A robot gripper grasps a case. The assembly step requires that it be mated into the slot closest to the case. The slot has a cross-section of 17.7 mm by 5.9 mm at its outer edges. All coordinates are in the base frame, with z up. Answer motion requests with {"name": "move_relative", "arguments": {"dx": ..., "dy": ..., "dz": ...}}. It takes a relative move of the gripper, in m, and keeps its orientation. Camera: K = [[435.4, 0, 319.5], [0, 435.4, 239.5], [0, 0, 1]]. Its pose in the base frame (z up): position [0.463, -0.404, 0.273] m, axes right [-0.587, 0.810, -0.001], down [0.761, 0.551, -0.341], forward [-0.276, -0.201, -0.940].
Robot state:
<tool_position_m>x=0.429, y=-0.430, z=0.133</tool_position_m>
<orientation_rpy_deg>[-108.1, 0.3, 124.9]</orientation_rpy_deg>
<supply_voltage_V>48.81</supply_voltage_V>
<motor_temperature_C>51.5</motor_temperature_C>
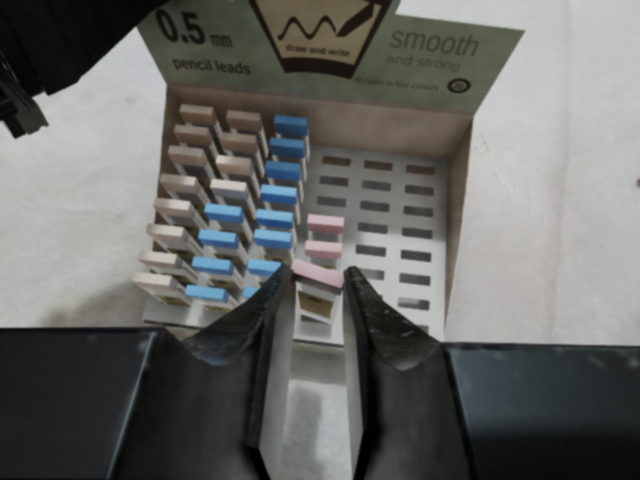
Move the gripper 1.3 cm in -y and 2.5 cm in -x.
{"name": "move_relative", "arguments": {"dx": -0.025, "dy": -0.013, "dz": 0.000}}
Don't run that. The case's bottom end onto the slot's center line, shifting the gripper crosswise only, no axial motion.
{"name": "move_relative", "arguments": {"dx": -0.003, "dy": -0.002, "dz": 0.000}}
